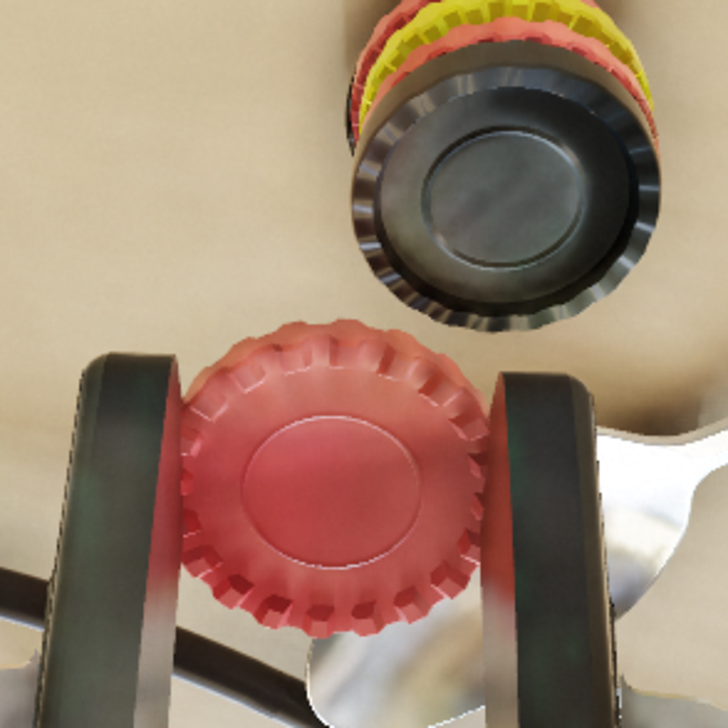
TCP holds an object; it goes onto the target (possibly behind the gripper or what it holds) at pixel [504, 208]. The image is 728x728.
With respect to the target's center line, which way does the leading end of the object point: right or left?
left

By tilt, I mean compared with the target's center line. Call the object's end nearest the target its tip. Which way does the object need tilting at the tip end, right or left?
Right

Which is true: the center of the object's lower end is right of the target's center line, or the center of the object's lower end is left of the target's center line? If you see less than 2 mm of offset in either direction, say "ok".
left

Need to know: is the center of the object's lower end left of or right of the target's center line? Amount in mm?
17.0 mm left

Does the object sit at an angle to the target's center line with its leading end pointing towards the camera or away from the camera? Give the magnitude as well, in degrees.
9° away

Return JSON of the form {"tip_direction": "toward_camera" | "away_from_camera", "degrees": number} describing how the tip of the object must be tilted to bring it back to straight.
{"tip_direction": "toward_camera", "degrees": 9}

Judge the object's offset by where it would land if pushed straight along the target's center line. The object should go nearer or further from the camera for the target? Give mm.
Nearer, 12.3 mm.

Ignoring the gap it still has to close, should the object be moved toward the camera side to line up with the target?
Yes

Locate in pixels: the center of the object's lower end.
(333, 469)

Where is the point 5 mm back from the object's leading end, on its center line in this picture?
(332, 498)

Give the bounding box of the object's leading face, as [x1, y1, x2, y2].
[163, 316, 503, 607]

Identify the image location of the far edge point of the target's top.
(501, 336)

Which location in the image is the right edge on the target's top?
(664, 205)

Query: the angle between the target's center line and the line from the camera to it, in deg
31

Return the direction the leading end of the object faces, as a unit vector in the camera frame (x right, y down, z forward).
[0.03, -0.46, 0.89]

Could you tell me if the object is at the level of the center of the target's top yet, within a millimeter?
no

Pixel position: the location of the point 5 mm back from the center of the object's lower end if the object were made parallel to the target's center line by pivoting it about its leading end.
(330, 506)

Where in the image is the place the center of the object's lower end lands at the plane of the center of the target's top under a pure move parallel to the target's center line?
(343, 311)
